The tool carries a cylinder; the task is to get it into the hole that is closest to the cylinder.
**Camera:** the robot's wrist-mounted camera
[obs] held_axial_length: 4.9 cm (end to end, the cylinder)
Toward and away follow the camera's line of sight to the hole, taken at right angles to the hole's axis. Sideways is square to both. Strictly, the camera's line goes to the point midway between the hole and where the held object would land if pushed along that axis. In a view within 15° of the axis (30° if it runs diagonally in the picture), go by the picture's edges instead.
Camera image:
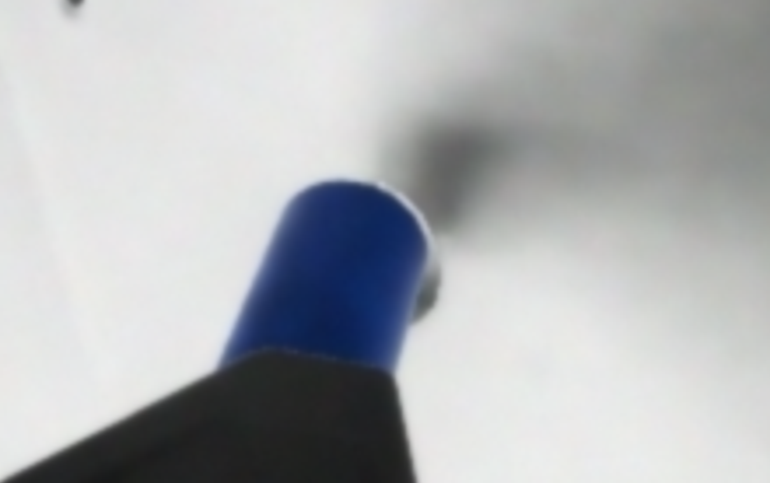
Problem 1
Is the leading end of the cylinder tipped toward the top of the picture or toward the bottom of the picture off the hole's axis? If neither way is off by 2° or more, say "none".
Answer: up
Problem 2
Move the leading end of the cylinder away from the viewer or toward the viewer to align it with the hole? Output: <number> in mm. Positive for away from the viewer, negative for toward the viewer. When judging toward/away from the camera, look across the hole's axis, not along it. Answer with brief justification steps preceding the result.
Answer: Leading end at (352, 241), hole at (376, 255)
Gap along the axis ≈ 9.2 mm
Pushed straight in, it lands at (406, 216)
Its miss has a component of 43.4 px toward the viewer
Scale that way ≈ 6.78 px/mm
Offset = 43.4 / 6.78 = 6.4 mm
So: +6.4
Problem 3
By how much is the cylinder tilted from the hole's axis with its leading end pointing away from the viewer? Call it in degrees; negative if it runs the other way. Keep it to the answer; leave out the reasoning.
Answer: +15
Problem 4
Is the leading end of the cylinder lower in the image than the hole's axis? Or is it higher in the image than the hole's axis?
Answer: higher
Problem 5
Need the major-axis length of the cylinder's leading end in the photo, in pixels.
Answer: 153
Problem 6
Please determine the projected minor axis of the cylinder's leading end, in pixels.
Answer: 121
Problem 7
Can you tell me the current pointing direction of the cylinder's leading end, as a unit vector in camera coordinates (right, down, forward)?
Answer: [0.18, -0.55, 0.82]
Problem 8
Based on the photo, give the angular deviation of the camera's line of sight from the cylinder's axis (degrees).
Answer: 38
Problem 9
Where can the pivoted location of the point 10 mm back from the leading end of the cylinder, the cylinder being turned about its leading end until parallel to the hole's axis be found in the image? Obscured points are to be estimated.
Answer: (288, 271)
